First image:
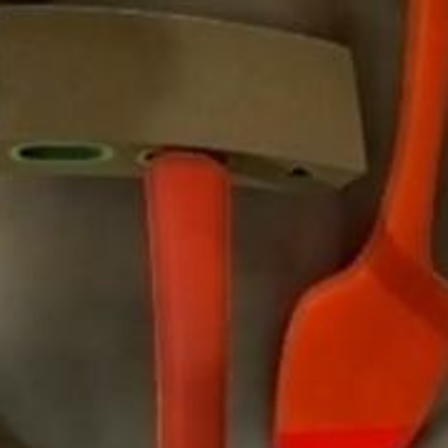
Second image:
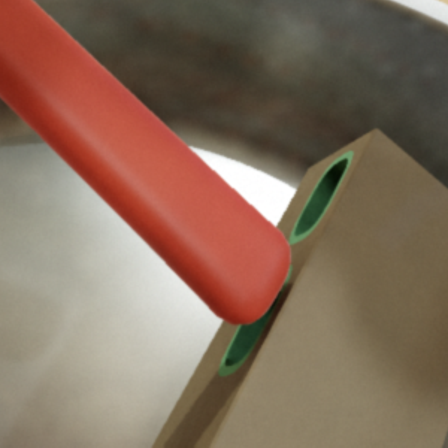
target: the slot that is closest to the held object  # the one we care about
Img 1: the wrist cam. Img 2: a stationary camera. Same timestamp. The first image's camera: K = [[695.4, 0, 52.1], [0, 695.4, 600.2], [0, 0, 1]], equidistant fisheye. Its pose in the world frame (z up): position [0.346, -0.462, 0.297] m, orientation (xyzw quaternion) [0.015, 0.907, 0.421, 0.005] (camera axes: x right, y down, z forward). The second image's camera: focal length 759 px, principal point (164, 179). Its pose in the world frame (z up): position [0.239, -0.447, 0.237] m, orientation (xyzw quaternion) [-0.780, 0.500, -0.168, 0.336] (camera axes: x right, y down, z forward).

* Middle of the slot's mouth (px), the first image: (186, 159)
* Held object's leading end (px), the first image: (186, 156)
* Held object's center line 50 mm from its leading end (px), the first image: (192, 349)
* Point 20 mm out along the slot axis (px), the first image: (190, 231)
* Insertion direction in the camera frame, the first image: [-0.03, -0.97, -0.25]
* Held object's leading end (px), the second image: (271, 294)
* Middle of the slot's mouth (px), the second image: (255, 318)
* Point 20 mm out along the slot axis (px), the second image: (173, 252)
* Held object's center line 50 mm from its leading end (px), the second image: (68, 97)
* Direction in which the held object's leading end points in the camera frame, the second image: [0.71, 0.68, 0.18]
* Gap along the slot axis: 2.3 mm
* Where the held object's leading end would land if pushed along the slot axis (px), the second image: (281, 301)
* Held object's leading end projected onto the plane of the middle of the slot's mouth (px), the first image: (186, 148)
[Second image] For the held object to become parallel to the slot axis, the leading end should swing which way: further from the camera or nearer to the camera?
Nearer
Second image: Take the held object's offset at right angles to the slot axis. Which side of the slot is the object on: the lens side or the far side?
the lens side
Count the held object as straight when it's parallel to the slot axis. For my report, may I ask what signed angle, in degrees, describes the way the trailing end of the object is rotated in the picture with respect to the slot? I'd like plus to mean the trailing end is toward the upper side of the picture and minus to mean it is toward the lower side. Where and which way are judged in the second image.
+5°
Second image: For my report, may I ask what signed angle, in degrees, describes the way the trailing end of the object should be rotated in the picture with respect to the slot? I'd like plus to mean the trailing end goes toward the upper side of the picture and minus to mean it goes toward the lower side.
-5°
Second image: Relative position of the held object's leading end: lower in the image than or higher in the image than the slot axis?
Higher
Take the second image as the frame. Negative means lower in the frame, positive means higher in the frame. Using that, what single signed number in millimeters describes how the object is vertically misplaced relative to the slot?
+5.2 mm
